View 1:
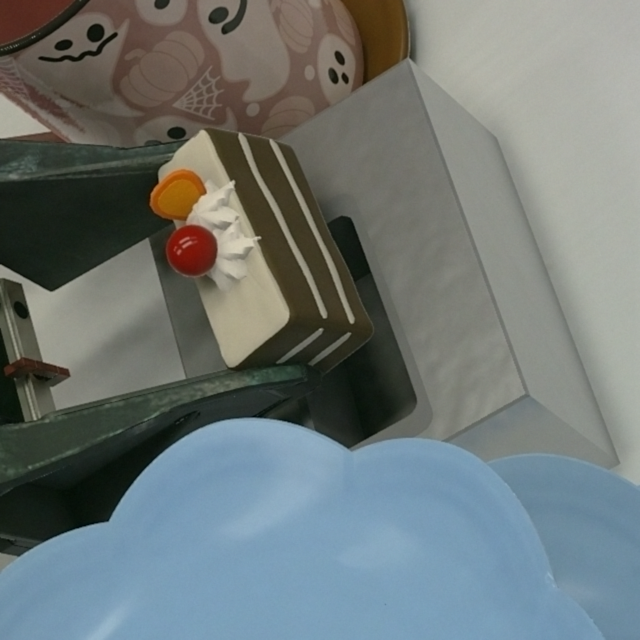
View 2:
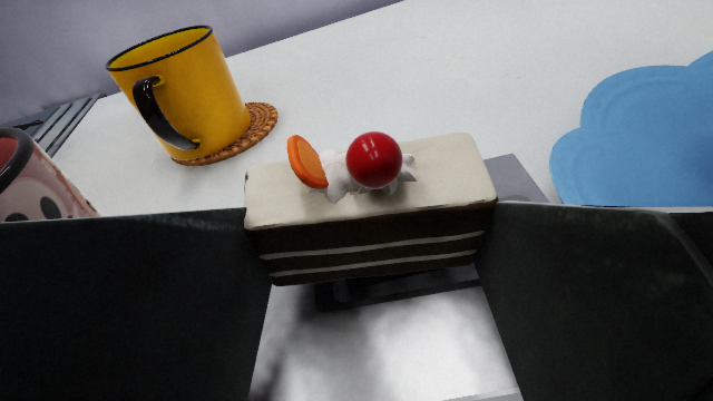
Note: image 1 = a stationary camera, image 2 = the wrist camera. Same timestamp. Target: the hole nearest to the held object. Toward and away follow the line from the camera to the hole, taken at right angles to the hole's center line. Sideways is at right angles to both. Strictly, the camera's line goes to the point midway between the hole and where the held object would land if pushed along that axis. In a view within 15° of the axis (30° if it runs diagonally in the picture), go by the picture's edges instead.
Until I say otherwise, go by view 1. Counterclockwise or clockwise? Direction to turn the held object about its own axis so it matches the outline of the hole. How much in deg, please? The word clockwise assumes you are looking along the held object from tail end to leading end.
0 degrees
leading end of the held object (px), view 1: [306, 262]

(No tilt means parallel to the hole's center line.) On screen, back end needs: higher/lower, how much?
Higher, 17°

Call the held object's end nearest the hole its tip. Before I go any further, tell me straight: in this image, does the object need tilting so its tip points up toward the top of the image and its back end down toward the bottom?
No
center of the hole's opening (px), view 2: [428, 252]
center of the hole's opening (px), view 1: [339, 333]
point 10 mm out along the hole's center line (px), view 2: [425, 232]
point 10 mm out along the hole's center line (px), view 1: [319, 319]

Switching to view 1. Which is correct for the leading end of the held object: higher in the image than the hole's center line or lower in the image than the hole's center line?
higher

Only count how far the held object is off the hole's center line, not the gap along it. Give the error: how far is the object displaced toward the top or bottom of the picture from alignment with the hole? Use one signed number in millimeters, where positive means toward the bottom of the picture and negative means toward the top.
-10.4 mm
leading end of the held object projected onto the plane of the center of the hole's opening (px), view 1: [323, 275]
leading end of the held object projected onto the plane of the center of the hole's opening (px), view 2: [373, 261]
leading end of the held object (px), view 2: [368, 244]
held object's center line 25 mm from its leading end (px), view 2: [365, 200]
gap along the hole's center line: 9.2 mm
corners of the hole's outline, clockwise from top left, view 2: [332, 240], [510, 201], [549, 265], [334, 308]

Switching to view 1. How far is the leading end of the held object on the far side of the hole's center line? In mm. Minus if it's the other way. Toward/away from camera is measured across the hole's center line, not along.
16.6

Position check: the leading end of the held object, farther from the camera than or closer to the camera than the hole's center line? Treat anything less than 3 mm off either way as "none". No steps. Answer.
farther
